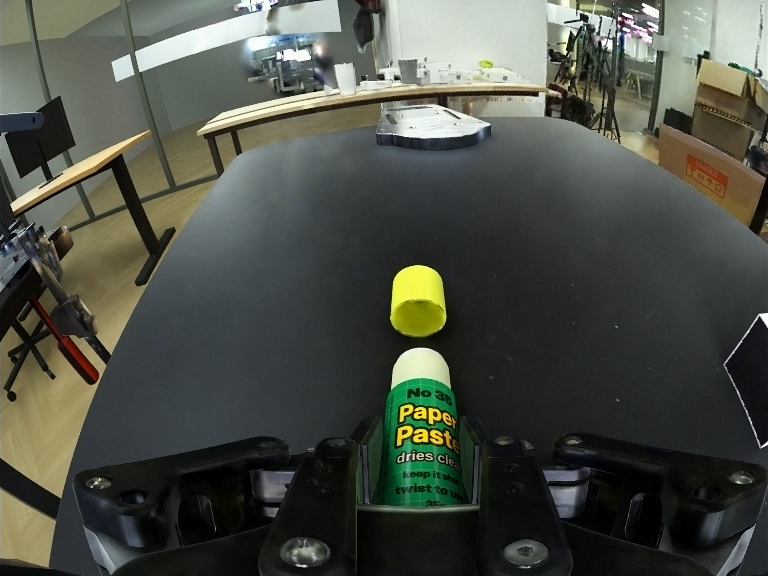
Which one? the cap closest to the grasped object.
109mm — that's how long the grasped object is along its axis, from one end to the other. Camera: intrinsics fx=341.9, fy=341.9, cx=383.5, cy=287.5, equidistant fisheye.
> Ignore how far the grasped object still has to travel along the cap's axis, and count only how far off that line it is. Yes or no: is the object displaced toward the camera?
No

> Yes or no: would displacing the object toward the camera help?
Yes

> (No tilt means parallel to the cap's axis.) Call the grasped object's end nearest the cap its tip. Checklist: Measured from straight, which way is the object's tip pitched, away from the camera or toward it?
The tip is pitched 13° away from the camera.

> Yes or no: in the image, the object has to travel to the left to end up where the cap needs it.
Yes

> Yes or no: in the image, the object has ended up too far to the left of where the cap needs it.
No
